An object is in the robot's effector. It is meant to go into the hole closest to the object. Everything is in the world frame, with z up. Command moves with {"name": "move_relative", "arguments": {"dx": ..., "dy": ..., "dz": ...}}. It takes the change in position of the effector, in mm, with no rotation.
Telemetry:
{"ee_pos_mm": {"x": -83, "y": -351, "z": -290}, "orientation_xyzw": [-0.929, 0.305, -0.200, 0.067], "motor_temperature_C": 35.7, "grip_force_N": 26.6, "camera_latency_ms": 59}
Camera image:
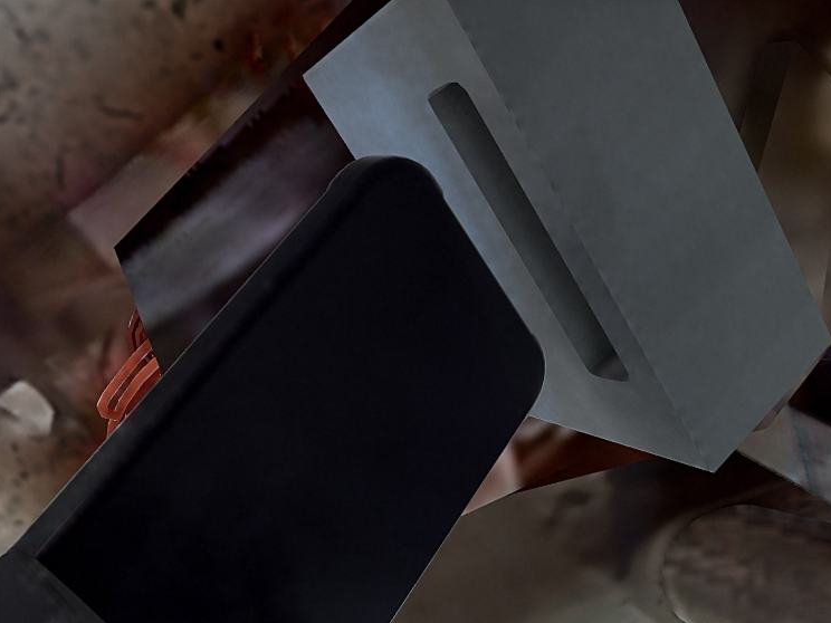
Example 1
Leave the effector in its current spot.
{"name": "move_relative", "arguments": {"dx": 0, "dy": 0, "dz": 0}}
